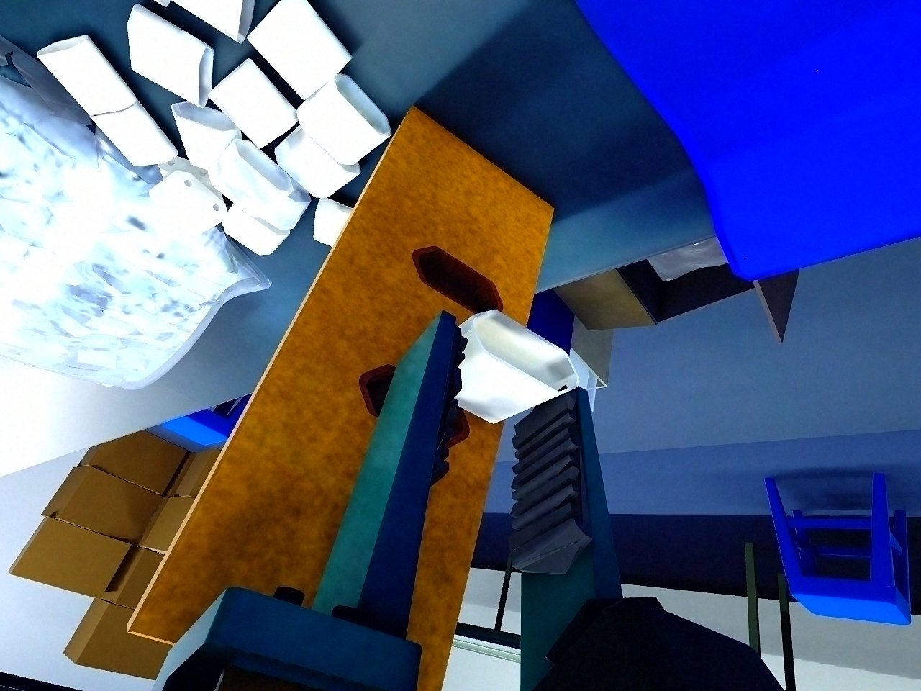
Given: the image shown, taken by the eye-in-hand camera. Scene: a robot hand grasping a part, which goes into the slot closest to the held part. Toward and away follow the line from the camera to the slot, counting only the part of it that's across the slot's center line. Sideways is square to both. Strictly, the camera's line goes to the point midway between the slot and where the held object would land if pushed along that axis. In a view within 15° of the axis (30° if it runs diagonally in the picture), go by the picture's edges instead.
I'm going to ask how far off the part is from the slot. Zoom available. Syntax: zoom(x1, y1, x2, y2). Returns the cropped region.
zoom(250, 270, 550, 570)
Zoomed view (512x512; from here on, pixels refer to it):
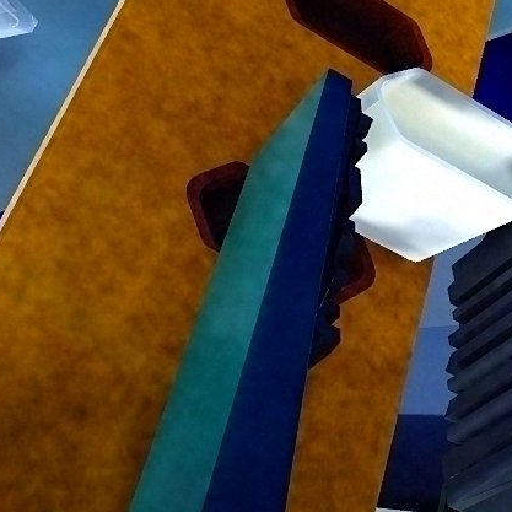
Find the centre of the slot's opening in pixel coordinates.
(285, 233)
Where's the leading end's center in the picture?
(367, 202)
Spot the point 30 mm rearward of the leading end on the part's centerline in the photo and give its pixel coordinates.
(468, 143)
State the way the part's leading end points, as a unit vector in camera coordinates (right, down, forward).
[-0.50, 0.36, 0.78]
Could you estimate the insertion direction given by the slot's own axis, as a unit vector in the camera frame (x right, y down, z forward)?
[-0.51, 0.35, 0.78]
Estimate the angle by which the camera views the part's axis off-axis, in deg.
36°
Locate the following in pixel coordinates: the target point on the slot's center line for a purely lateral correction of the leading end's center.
(359, 190)
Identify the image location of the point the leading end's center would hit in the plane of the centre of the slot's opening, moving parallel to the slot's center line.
(292, 243)
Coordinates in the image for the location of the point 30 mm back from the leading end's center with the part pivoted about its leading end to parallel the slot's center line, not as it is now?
(470, 145)
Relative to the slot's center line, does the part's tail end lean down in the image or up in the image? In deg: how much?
Up, 1°
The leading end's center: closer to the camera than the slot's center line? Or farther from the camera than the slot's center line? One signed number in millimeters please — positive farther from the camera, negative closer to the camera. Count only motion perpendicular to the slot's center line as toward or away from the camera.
+0.4
